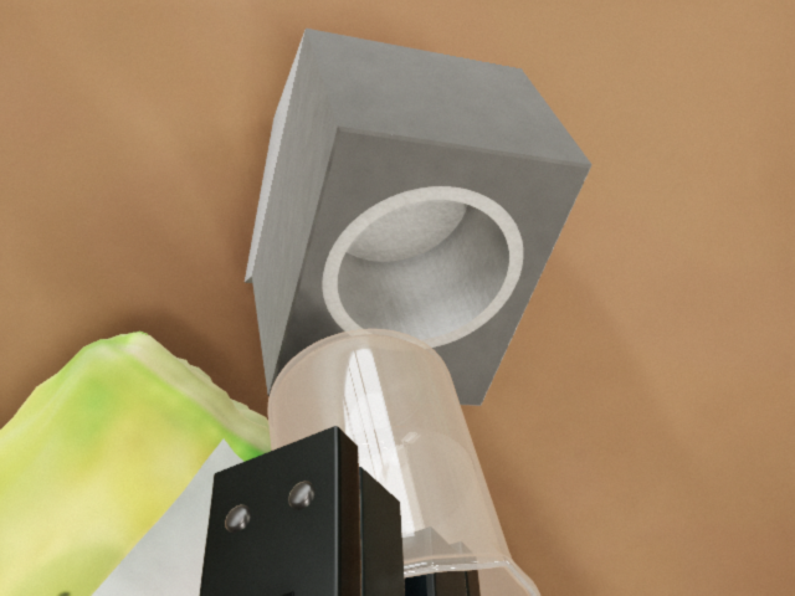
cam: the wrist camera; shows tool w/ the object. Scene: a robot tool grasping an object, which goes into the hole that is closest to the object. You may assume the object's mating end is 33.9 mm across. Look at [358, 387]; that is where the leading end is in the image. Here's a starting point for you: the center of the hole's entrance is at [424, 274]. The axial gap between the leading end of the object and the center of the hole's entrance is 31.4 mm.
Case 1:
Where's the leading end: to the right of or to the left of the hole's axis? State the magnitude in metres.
Left, 0.0195 m
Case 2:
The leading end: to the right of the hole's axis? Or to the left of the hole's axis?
Left
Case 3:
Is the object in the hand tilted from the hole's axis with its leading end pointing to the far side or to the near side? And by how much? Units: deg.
Near side, 1°
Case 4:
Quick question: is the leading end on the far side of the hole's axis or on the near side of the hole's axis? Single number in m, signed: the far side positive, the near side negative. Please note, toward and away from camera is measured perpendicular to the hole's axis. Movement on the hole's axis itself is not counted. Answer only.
-0.0055
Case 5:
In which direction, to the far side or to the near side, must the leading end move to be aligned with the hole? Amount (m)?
Far side, 0.0055 m
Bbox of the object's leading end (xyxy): [271, 323, 442, 445]
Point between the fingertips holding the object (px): [352, 538]
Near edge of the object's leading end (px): [335, 328]
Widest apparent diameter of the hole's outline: 176 px
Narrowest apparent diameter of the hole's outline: 134 px
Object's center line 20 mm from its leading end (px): [376, 473]
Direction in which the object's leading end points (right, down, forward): [-0.19, -0.64, 0.74]
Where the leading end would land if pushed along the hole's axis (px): [332, 283]
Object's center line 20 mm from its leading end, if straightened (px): [379, 472]
